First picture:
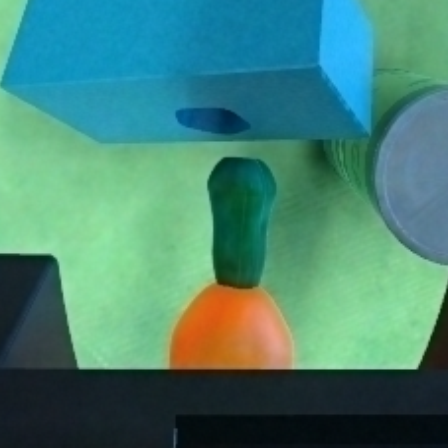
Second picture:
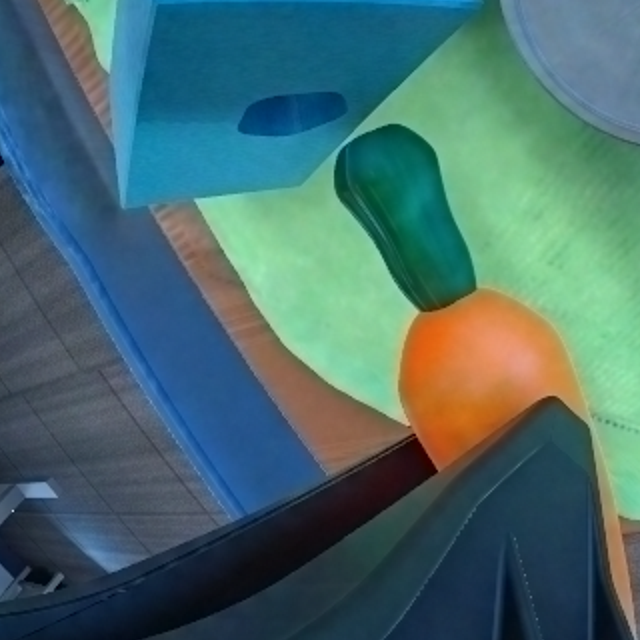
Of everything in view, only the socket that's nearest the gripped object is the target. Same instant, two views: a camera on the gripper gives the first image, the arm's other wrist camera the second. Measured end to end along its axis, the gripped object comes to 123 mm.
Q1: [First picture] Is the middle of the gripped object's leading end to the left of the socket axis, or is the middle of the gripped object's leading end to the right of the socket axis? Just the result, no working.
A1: Right

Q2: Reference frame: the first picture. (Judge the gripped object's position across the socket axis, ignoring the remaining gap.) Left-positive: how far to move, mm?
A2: 8.5 mm

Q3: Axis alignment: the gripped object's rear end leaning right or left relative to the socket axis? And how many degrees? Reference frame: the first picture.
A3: Right, 5°

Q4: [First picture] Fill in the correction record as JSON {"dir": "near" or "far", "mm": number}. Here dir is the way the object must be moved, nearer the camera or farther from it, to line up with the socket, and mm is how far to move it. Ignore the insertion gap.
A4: {"dir": "near", "mm": 7.6}

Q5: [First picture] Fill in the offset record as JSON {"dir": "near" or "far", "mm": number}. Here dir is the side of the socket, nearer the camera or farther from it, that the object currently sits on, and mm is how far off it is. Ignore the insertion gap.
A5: {"dir": "far", "mm": 7.6}

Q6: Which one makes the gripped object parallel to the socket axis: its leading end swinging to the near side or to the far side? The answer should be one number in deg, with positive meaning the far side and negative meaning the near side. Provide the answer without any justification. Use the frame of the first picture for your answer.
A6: 15
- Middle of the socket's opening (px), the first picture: (212, 121)
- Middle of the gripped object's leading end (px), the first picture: (242, 157)
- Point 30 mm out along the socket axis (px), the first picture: (193, 248)
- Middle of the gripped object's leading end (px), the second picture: (367, 133)
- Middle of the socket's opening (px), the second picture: (292, 114)
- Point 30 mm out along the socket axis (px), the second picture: (327, 295)
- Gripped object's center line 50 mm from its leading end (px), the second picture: (495, 406)
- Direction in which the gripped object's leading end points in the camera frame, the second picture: [-0.42, -0.90, -0.12]
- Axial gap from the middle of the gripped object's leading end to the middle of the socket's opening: 5.7 mm
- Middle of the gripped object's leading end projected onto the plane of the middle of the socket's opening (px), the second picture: (360, 101)
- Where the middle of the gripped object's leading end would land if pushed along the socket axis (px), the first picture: (245, 135)
